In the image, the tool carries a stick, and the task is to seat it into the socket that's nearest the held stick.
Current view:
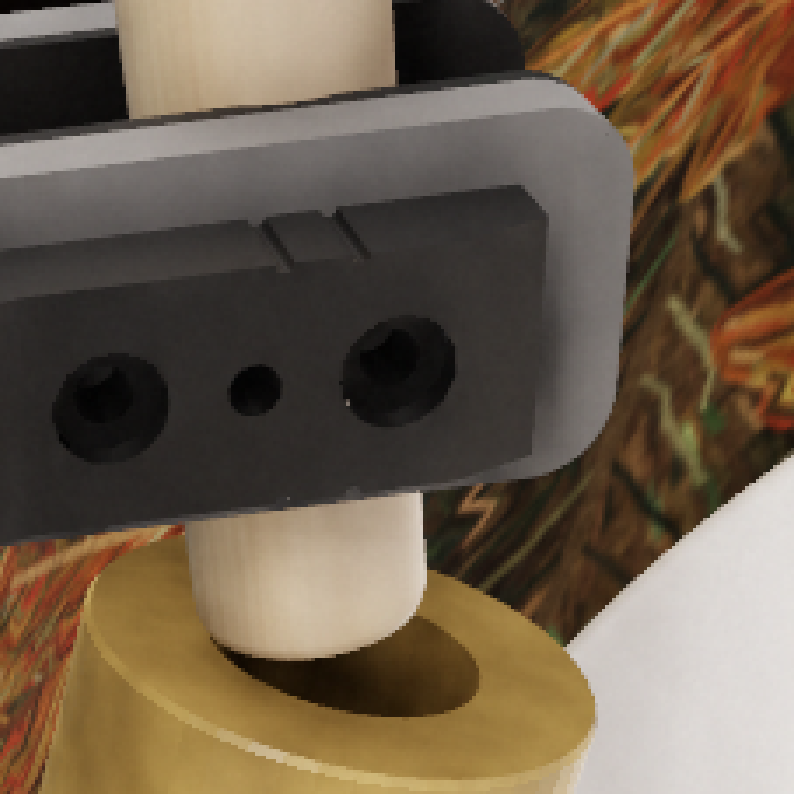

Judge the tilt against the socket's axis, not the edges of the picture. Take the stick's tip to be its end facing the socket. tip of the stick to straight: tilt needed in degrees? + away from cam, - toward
-8°
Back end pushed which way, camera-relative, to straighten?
Away from the camera.
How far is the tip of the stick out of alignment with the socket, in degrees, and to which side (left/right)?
19 degrees, right
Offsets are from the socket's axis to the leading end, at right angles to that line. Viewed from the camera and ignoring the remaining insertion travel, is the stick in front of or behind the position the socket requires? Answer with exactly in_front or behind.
in_front
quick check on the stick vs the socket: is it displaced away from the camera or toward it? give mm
toward the camera, 3.1 mm
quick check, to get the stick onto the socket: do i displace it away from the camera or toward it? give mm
away from the camera, 3.1 mm
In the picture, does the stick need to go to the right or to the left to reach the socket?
It needs to go to the right.
